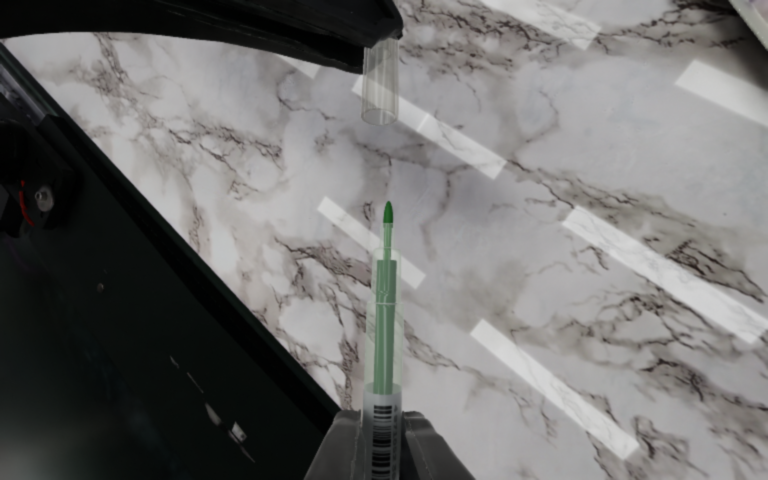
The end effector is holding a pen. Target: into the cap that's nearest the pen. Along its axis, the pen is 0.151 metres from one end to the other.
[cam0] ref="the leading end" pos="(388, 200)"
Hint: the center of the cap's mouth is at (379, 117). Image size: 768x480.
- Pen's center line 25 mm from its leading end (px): (385, 294)
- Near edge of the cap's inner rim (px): (379, 109)
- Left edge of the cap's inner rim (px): (363, 117)
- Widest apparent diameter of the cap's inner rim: 31 px
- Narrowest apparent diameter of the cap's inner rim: 15 px
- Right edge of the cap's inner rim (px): (395, 118)
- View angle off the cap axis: 63.8 degrees
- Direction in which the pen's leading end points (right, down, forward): [0.03, -0.99, 0.10]
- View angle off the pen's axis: 77.7 degrees
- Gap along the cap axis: 23 mm
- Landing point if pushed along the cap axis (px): (390, 118)
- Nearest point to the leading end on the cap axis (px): (377, 200)

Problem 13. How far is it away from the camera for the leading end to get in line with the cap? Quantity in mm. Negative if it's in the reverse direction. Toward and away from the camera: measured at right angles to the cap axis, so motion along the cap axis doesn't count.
0

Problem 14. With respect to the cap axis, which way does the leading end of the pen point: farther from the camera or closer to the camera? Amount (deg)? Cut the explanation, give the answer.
0.6 degrees closer

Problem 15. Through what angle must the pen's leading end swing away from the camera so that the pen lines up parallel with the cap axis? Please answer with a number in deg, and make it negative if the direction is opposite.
0.6

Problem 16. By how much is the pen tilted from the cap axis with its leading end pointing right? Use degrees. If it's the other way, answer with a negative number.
0.4
